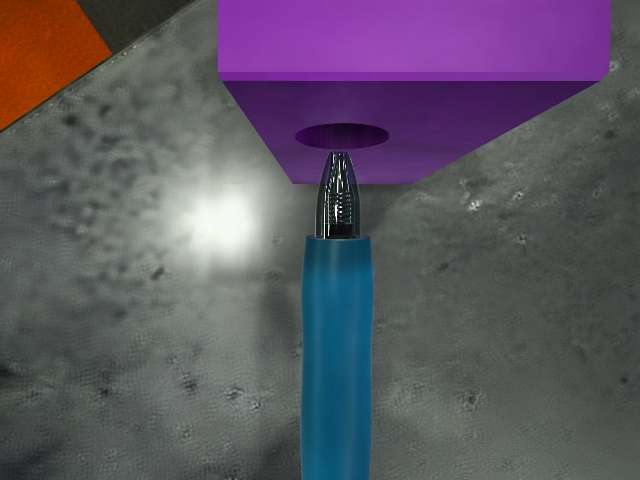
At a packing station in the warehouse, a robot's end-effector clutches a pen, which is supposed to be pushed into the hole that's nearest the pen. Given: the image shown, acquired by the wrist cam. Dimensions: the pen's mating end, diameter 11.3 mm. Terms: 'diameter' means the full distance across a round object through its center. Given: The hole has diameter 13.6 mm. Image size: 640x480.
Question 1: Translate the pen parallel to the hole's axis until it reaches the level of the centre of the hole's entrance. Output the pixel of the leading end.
[338, 138]
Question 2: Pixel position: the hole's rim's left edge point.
[295, 138]
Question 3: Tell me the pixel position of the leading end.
[338, 152]
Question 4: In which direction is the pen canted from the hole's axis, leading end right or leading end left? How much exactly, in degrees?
0.2 degrees left
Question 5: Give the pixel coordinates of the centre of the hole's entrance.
[341, 138]
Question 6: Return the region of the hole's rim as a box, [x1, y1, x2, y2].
[294, 123, 389, 149]
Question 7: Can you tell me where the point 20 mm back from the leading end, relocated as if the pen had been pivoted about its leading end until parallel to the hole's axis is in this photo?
[337, 290]
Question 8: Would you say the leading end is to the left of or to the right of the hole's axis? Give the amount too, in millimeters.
0 mm
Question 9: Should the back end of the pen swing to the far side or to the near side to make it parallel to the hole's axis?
Near side
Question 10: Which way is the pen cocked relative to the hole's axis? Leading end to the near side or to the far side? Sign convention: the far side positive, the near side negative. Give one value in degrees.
-5.1
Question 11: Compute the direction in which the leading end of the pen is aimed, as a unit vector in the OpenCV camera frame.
[0.00, -0.99, -0.11]
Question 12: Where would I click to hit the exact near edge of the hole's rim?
[342, 123]
